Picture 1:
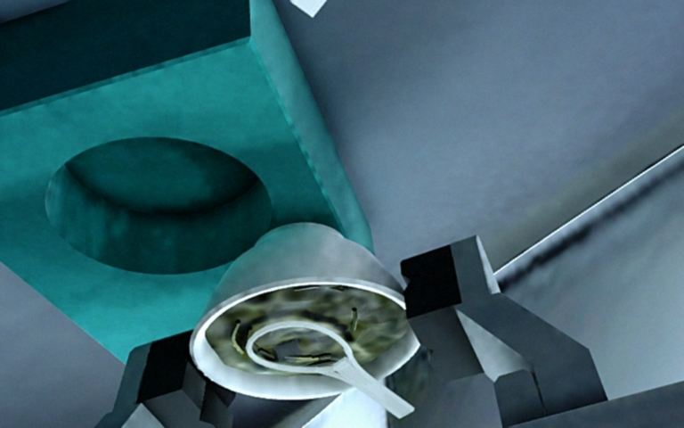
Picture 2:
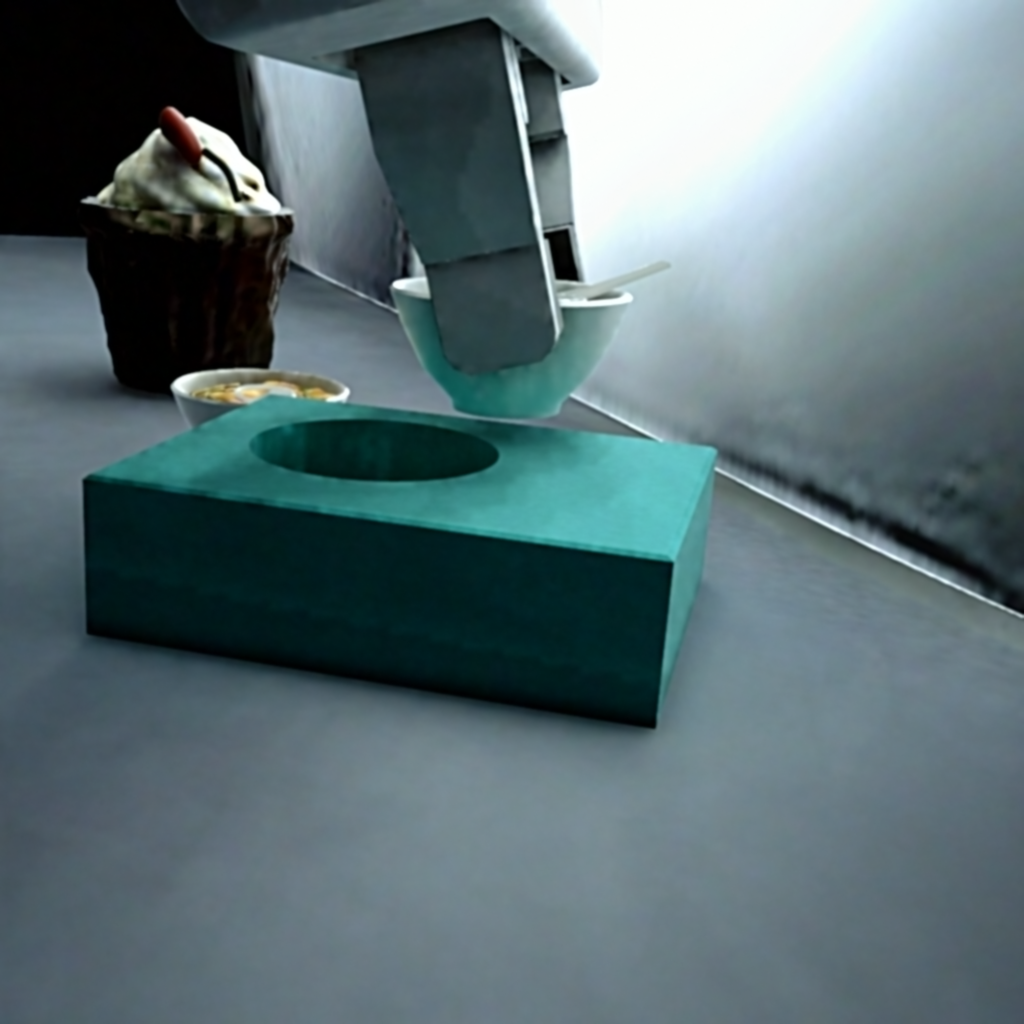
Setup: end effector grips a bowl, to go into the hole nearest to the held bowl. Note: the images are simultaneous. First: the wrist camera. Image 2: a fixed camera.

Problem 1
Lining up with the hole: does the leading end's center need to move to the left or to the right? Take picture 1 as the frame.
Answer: Left
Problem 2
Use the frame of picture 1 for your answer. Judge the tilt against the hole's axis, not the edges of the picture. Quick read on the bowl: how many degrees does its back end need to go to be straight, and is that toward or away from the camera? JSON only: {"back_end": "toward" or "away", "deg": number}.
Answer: {"back_end": "away", "deg": 2}
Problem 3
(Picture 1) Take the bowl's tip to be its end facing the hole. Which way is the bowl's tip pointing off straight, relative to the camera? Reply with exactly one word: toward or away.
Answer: away
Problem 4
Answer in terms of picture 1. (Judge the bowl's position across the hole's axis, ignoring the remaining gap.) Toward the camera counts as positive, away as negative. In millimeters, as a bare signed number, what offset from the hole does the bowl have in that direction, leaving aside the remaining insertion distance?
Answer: -7.6
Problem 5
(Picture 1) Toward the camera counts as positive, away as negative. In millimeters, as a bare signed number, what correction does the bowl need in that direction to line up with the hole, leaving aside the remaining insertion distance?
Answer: 7.6
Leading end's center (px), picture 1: (300, 252)
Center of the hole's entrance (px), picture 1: (162, 213)
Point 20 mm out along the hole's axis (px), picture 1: (156, 302)
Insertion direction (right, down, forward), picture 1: [-0.10, -0.78, 0.61]
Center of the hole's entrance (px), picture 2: (375, 447)
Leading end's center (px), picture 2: (506, 408)
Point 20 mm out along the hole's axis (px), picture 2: (380, 330)
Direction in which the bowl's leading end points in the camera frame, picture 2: [-0.04, 0.96, 0.27]
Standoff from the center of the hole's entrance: 4.5 mm
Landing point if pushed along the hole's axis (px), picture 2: (504, 432)
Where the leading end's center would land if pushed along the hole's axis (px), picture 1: (298, 235)
